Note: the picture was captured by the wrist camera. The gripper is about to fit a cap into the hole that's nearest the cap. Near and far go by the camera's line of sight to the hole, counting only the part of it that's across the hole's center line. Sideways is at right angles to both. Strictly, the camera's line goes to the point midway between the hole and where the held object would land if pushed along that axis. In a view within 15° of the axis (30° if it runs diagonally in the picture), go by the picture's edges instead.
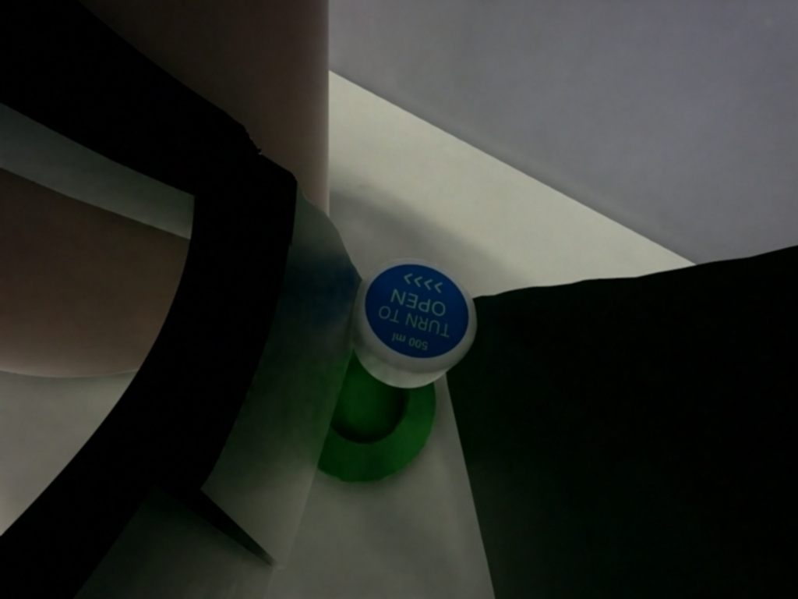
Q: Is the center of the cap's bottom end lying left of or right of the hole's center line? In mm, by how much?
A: Right, 3.8 mm
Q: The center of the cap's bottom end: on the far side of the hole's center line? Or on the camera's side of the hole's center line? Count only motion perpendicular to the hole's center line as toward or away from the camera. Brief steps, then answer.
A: Leading end at x=405, y=333, hole at x=367, y=392
Gap along the axis ≈ 31.6 mm
Pushed straight in, it lands at x=389, y=366
Its miss has a component of 32.9 px away from the camera
Scale that way ≈ 2.65 px/mm
Offset = 32.9 / 2.65 = 12.4 mm
So: Far side
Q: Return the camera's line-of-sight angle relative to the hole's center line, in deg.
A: 12°
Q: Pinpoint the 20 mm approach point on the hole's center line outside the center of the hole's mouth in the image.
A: x=372, y=378
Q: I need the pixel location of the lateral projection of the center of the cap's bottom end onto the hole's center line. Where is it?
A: x=375, y=366
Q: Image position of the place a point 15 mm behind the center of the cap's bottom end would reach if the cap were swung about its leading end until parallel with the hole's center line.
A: x=417, y=306
